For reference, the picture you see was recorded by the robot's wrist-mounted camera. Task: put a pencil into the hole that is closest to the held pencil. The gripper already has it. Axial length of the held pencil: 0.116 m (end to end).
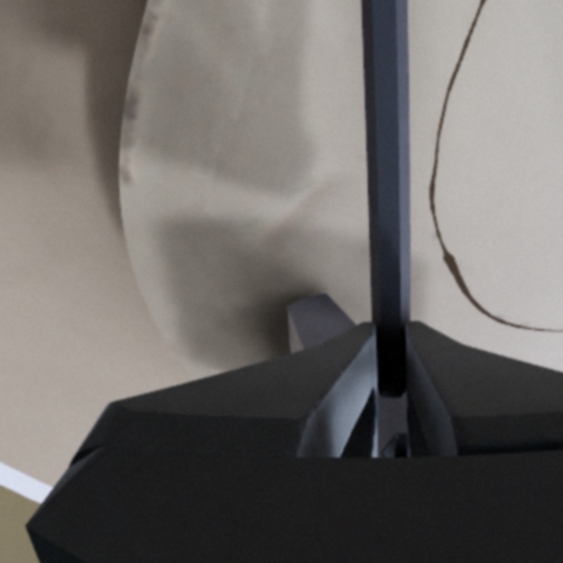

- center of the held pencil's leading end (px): (391, 389)
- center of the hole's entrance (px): (409, 453)
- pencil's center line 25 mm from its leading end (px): (390, 280)
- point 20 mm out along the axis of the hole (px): (418, 399)
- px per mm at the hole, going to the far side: 3.9
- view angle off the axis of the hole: 31°

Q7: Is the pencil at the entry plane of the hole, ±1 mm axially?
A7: no
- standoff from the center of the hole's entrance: 17.9 mm
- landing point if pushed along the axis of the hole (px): (386, 437)

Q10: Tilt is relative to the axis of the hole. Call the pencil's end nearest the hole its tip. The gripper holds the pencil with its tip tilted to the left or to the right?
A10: The tip is tilted to the right.

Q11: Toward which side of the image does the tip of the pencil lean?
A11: Right

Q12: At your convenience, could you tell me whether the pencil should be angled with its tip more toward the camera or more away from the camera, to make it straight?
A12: Away

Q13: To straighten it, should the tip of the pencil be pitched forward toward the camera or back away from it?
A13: The tip should be pitched back away from the camera.

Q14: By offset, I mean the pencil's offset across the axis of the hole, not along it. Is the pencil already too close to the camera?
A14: No

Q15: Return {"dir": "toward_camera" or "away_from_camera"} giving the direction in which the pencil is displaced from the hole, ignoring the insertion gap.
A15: {"dir": "away_from_camera"}
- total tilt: 14°
